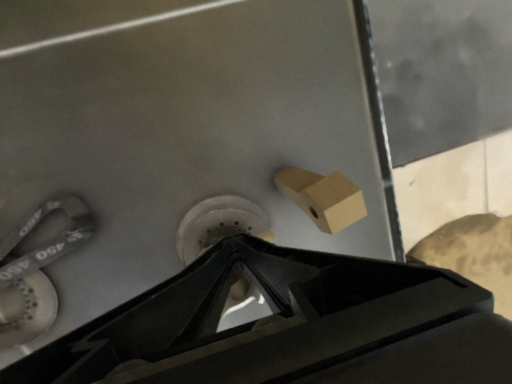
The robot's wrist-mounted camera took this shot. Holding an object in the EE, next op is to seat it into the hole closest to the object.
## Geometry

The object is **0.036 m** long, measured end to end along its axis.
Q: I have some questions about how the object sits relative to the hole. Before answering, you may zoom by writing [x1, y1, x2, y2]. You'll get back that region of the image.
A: [260, 170, 360, 270]
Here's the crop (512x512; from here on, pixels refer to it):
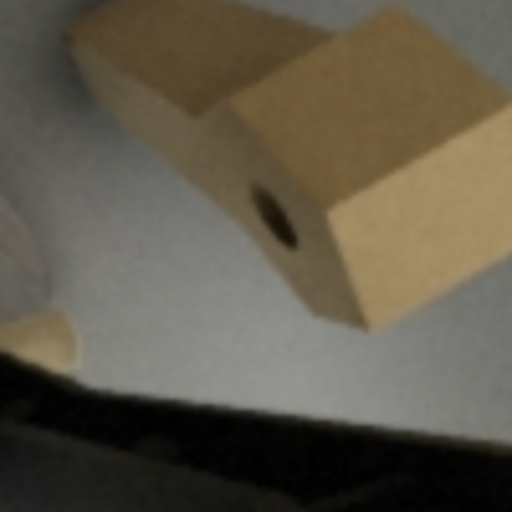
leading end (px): [72, 337]
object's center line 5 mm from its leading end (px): [31, 350]
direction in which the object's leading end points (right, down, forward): [0.95, -0.24, 0.21]
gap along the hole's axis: 27.6 mm
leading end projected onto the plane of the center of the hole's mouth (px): [276, 219]

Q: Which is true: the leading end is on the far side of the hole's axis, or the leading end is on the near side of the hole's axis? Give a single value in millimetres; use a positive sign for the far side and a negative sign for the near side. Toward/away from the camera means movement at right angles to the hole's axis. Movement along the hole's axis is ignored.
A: -0.4

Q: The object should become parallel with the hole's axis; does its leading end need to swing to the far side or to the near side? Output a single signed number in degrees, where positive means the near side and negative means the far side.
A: 14

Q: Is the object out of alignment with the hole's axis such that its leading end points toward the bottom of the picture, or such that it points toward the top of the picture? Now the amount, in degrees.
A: down, 11°

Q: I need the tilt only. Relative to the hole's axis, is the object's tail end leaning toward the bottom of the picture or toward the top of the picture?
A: up
